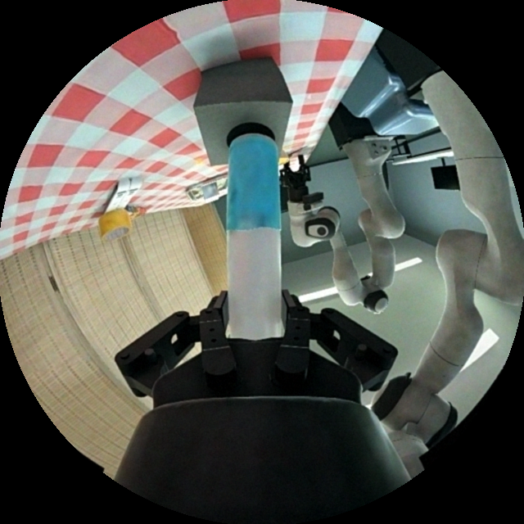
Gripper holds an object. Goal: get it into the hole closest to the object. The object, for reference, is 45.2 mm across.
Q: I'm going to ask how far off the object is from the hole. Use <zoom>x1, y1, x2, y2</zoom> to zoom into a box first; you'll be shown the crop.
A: <zoom>140, 70, 420, 350</zoom>
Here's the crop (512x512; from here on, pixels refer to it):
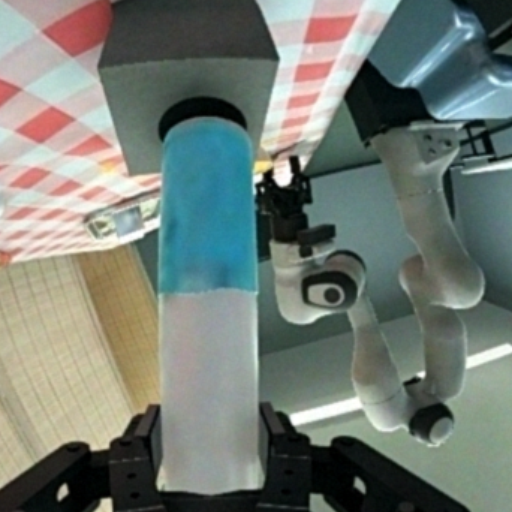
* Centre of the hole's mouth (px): (202,129)
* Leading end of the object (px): (207,139)
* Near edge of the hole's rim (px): (199,96)
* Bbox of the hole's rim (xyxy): [158, 96, 246, 155]
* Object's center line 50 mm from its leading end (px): (207,223)
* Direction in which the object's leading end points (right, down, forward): [-0.02, -1.00, 0.00]
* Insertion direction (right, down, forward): [-0.07, -0.99, 0.12]
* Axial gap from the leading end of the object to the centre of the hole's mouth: 3 mm
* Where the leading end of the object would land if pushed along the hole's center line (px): (206,135)
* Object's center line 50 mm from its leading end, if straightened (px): (213,218)
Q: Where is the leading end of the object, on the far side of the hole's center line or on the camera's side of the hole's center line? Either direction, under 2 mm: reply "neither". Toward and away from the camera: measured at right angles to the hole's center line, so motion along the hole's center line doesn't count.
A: Far side
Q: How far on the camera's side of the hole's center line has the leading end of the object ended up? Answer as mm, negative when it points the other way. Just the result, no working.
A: -5
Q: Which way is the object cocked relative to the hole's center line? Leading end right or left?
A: Right
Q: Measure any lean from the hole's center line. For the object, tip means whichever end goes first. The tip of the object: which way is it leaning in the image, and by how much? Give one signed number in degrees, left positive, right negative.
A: -3.3°
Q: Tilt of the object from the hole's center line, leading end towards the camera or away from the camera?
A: Towards
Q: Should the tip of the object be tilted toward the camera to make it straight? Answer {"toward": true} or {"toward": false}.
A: {"toward": false}
